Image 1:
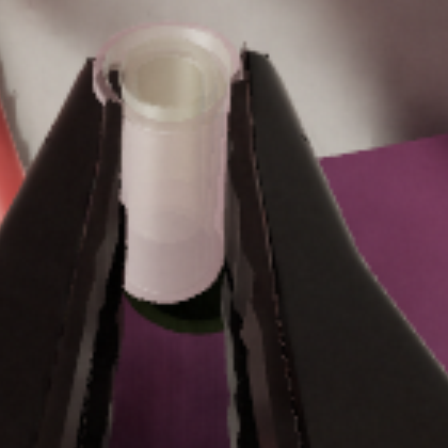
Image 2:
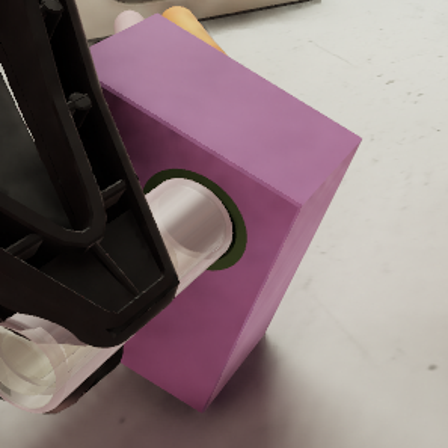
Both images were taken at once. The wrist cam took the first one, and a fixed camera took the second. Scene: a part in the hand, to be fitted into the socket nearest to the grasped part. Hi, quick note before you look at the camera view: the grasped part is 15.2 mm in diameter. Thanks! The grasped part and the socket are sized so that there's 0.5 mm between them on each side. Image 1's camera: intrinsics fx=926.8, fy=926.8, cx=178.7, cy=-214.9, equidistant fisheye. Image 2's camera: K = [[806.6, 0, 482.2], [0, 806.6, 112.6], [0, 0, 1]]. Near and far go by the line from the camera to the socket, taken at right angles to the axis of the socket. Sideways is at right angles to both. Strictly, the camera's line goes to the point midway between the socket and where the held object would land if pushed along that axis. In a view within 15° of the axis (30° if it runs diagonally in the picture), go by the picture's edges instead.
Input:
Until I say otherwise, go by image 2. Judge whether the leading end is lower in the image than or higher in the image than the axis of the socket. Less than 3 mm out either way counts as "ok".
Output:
ok
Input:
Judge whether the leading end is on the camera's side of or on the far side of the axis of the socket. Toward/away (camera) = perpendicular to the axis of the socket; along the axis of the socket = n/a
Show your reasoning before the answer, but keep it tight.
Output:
Image 2: leading end at [192, 219], socket at [193, 221]
Image 1: leading end at [164, 252], socket at [195, 268]
Let g be the gap along the axis, d the offset away from image 2's camera, and s the offset downward in image 2
s ≈ -0.4 mm
In image 2 it looks -0.1 mm out along the axis: 0.75 g + 0.66 d = -0.1
In image 1 it looks -4.2 mm across the axis (right is positive): 1.0 d + 0.03 s = -4.2
Solving: g = 3.6 mm, d = -4.2 mm
Answer: Camera's side
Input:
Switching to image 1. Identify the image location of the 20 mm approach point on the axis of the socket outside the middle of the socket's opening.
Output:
[205, 180]
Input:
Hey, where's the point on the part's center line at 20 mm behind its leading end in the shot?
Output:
[166, 165]
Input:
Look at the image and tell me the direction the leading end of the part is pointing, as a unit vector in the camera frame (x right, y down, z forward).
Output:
[-0.02, 0.86, 0.52]
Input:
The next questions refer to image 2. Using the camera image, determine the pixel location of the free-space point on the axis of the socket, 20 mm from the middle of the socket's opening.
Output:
[114, 293]
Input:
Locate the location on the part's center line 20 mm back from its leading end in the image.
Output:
[106, 289]
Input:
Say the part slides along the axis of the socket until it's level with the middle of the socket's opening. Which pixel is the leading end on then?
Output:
[204, 208]
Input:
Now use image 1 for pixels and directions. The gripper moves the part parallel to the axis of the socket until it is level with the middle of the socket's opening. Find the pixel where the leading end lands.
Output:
[163, 266]
